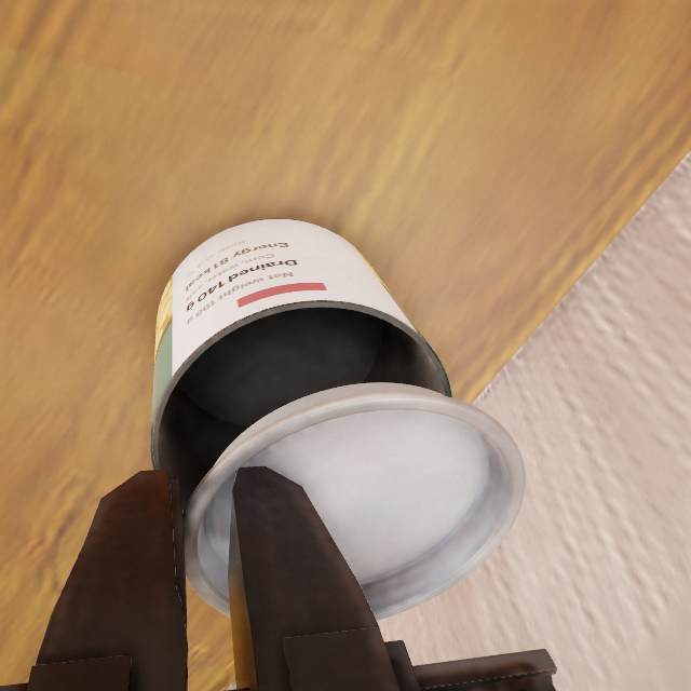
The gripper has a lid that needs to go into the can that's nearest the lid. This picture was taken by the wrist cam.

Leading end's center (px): (350, 496)
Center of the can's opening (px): (309, 440)
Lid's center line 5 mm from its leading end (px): (356, 516)
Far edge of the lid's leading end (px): (376, 575)
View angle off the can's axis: 38°
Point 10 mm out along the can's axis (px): (318, 469)
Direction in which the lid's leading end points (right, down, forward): [-0.22, -0.59, 0.78]
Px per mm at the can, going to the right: 4.7
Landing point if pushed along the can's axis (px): (335, 454)
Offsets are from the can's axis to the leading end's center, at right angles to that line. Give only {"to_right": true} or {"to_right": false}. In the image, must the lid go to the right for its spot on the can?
{"to_right": false}
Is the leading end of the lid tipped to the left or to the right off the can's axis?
Right
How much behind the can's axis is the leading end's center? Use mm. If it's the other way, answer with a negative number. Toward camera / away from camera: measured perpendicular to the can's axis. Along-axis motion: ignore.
+6
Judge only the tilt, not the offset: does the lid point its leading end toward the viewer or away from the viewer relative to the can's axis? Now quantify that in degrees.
Toward, 8°
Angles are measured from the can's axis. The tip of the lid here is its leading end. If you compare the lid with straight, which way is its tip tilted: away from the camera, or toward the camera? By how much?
Toward the camera, 8 degrees
